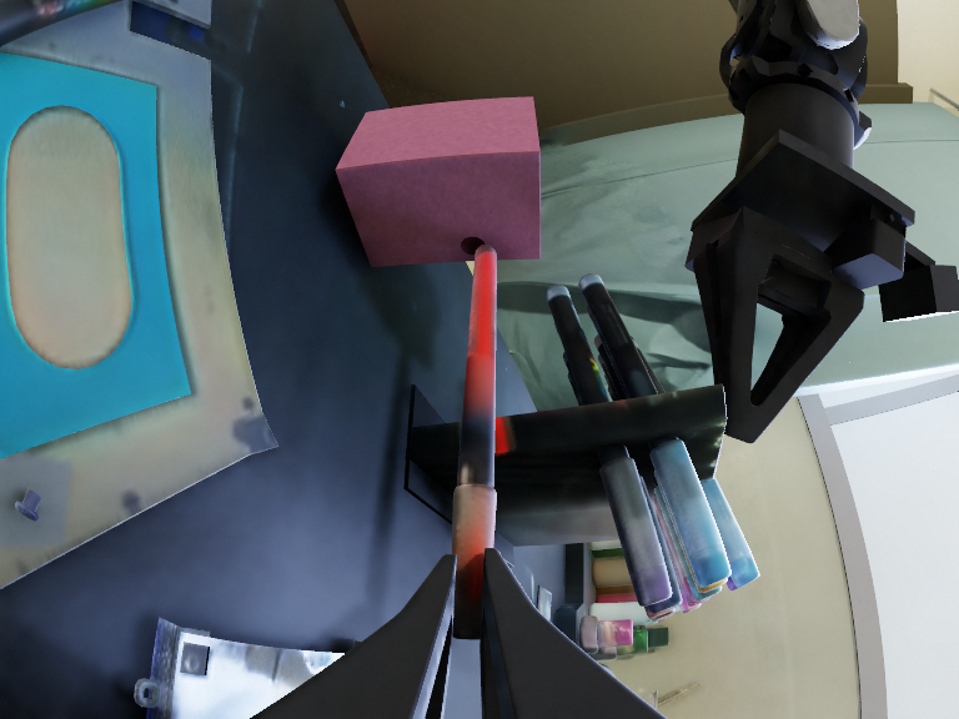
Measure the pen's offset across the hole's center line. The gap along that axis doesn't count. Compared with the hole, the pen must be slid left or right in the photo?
Left
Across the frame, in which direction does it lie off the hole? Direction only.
right
